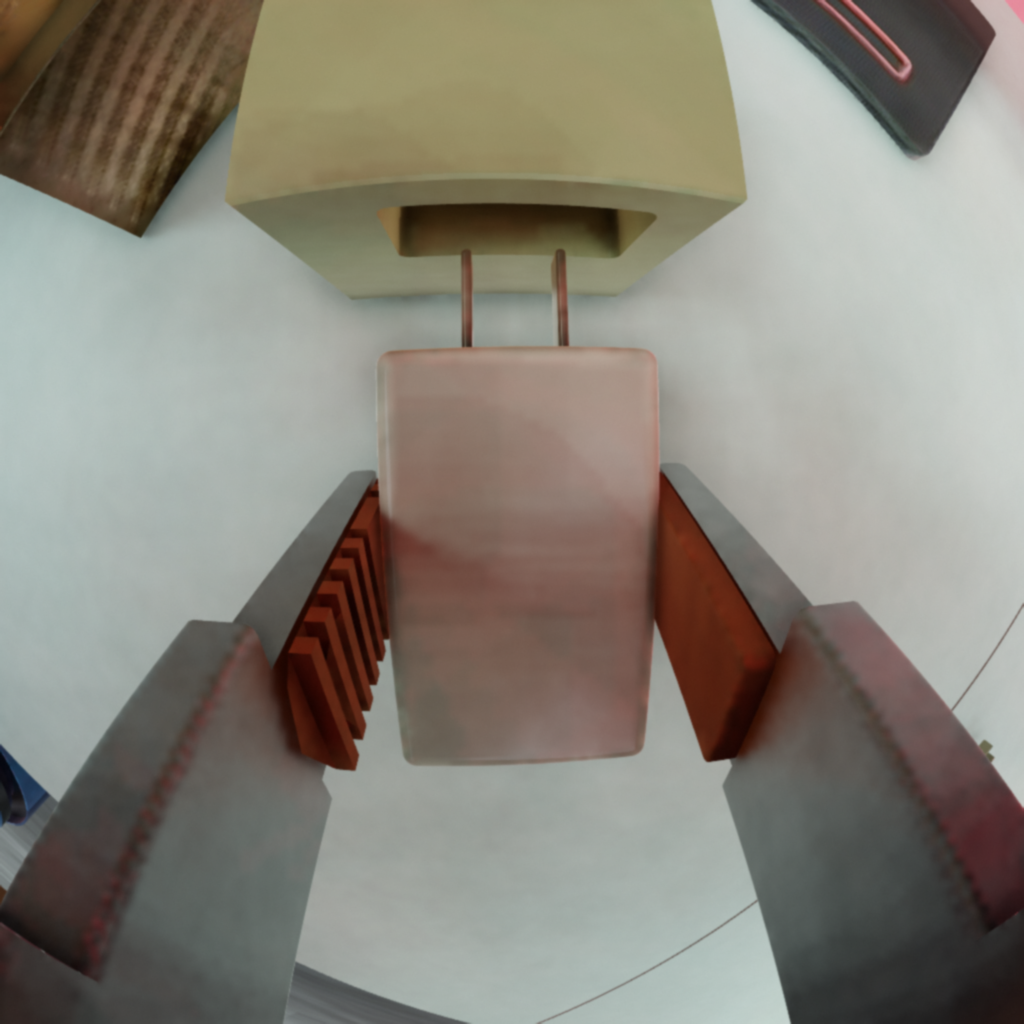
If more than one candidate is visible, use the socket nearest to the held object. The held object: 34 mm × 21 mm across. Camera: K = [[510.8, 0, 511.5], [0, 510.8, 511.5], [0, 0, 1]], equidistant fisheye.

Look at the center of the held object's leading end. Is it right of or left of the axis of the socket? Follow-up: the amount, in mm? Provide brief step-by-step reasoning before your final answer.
Leading end at (512, 255), socket at (514, 232)
Gap along the axis ≈ 3.5 mm
Pushed straight in, it lands at (512, 232)
Its miss has a component of 2.1 px left
Scale that way ≈ 7.17 px/mm
Offset = 2.1 / 7.17 = 0.3 mm
Final answer: left, 0.3 mm
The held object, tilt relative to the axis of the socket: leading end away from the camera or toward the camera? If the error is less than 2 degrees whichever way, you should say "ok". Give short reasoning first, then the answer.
Leading end at (512, 255)
50 mm back along its center line: (519, 611)
If it were straight, that would be at (515, 602)
The difference has a component of 9.9 px toward the camera
At about 2.63 px/mm, that's 9.9 / 2.63 = 3.8 mm
Its tail end leans asin(3.8 / 50) = 4° that way, so its leading end points away from the camera
Final answer: away
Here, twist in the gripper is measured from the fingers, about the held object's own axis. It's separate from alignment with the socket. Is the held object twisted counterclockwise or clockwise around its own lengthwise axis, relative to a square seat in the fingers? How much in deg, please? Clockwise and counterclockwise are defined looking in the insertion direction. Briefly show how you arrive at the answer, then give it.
Across its leading end, its midline runs from (462, 256) to (562, 256)
Square in the fingers, that would run from (462, 256) to (563, 255)
So it's rolled about 2° clockwise
Final answer: clockwise, 2 degrees
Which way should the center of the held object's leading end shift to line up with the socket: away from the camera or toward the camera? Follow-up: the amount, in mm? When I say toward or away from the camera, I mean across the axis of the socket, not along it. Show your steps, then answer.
Leading end at (512, 255), socket at (514, 232)
Gap along the axis ≈ 3.5 mm
Pushed straight in, it lands at (512, 232)
Its miss has a component of 0.2 px toward the camera
Scale that way ≈ 2.26 px/mm
Offset = 0.2 / 2.26 = 0.1 mm
Final answer: away, 0.1 mm
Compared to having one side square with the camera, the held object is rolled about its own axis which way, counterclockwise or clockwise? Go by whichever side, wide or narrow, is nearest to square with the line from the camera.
clockwise
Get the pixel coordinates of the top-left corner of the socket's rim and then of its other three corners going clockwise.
(373, 208), (661, 213), (616, 259), (400, 257)
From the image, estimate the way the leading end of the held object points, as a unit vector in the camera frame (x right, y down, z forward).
[-0.02, -0.99, -0.13]
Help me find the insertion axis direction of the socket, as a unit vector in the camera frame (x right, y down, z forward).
[-0.01, -0.98, -0.21]
